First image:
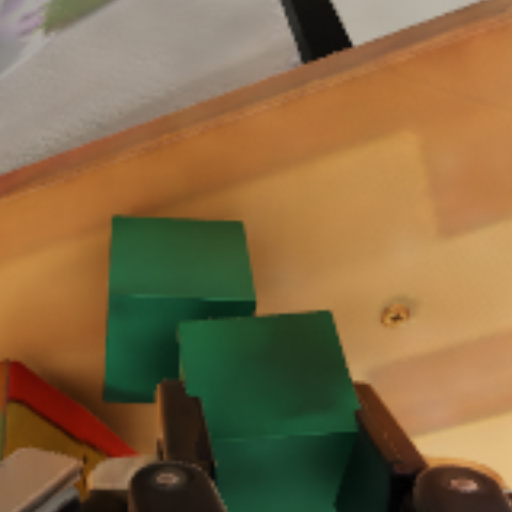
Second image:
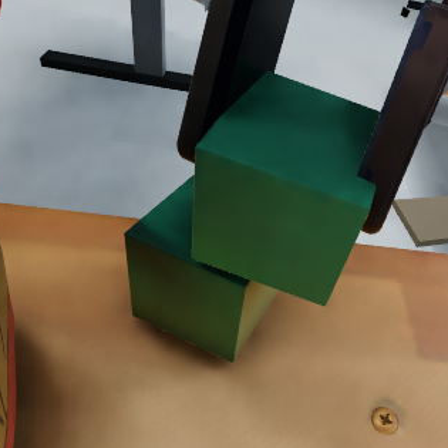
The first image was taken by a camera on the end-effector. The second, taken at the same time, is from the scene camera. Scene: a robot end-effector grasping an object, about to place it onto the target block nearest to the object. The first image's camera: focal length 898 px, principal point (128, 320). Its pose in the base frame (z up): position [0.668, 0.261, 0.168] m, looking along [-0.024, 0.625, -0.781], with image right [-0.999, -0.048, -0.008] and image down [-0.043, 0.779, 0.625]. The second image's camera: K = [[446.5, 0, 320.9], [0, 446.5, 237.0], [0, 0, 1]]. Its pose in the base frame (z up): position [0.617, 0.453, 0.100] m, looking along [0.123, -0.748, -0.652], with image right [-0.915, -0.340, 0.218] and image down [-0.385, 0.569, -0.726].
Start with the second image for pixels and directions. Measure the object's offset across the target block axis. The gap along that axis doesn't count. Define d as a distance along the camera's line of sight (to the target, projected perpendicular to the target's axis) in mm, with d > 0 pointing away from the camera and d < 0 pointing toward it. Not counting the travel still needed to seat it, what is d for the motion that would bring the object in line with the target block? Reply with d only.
5
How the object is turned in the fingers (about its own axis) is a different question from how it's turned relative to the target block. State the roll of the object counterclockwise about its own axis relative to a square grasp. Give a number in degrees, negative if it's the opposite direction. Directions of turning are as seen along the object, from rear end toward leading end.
6
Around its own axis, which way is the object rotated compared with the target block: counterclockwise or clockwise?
Counterclockwise
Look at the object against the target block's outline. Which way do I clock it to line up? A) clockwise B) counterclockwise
A
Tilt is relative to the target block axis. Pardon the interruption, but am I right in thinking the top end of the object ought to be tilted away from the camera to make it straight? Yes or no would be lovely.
Yes
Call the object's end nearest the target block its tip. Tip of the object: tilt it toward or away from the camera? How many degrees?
Toward, 7°
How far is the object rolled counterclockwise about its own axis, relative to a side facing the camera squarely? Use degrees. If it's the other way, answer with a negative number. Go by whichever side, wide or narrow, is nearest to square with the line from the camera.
-8
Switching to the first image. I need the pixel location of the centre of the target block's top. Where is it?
(176, 354)
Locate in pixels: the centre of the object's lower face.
(252, 365)
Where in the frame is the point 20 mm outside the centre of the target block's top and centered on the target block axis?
(180, 425)
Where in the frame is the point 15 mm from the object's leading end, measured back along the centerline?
(263, 424)
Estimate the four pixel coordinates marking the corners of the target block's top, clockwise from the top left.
(107, 294), (258, 300), (239, 409), (102, 404)
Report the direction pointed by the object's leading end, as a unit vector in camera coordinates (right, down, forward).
[-0.04, -0.71, 0.71]
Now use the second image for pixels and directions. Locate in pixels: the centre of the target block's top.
(218, 221)
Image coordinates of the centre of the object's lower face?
(280, 234)
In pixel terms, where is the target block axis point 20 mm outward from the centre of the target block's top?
(225, 148)
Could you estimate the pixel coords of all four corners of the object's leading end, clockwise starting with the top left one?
(243, 174), (354, 214), (325, 308), (190, 259)
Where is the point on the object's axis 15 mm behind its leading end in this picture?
(292, 186)
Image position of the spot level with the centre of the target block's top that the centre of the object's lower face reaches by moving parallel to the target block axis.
(278, 244)
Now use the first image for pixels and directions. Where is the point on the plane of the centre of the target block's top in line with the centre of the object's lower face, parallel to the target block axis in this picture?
(251, 355)
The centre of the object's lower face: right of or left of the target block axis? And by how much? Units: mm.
Right, 15 mm
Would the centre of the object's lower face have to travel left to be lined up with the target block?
Yes
